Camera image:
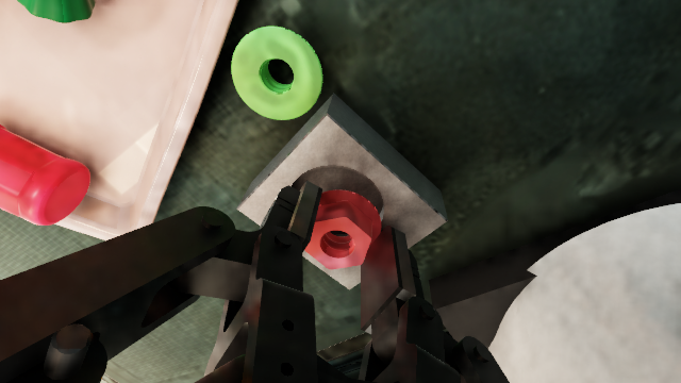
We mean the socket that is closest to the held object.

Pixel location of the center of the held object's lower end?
(340, 224)
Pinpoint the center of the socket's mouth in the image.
(334, 208)
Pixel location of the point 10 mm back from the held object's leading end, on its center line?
(338, 239)
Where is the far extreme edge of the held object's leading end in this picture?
(334, 255)
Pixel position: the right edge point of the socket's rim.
(383, 216)
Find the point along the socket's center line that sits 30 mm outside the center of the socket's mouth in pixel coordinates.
(325, 259)
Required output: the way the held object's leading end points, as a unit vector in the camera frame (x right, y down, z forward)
[0.09, -0.51, 0.86]
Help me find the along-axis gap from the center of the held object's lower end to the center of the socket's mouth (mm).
1.0 mm
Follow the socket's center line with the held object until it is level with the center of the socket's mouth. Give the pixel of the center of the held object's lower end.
(340, 222)
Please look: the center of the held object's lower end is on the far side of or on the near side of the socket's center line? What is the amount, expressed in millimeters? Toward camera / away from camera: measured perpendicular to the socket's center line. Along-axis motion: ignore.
Far side, 6.7 mm
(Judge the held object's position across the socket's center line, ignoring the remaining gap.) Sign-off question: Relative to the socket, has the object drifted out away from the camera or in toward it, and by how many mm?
Out away from the camera, 6.7 mm
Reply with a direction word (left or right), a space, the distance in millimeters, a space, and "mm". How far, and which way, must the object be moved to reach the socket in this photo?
left 3.3 mm
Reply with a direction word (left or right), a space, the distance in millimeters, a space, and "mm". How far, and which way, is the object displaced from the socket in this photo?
right 3.3 mm
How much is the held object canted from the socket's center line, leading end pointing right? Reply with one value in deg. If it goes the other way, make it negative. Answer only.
0
